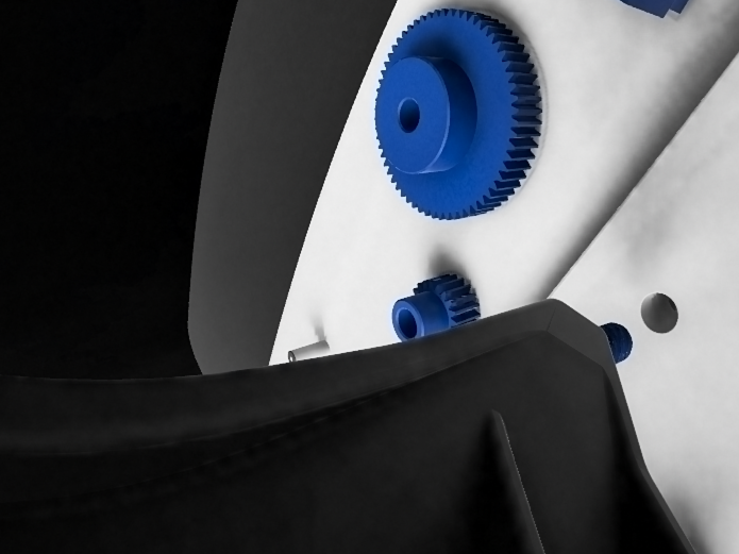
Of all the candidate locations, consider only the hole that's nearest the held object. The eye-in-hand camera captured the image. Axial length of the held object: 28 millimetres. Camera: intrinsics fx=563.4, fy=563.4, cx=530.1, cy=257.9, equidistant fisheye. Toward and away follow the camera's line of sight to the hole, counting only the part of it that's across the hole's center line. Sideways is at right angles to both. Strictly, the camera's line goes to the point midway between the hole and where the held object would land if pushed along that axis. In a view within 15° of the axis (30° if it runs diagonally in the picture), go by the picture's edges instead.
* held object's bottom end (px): (613, 342)
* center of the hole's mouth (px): (658, 313)
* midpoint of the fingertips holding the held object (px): (540, 340)
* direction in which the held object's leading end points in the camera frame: [0.51, -0.02, 0.86]
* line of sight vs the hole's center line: 31°
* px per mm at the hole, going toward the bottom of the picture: 4.6
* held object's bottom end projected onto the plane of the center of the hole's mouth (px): (648, 321)
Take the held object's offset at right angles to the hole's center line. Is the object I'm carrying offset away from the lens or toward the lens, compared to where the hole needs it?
It's offset away from the lens.
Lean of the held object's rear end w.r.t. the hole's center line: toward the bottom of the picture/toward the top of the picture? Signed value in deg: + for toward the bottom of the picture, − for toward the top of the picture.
-3
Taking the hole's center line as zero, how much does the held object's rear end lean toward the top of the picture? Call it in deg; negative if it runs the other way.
3
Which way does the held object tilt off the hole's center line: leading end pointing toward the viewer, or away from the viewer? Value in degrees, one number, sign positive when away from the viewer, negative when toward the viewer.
13
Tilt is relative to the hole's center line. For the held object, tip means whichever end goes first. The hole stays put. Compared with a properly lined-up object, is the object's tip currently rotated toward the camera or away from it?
The tip is rotated 13° away from the camera.
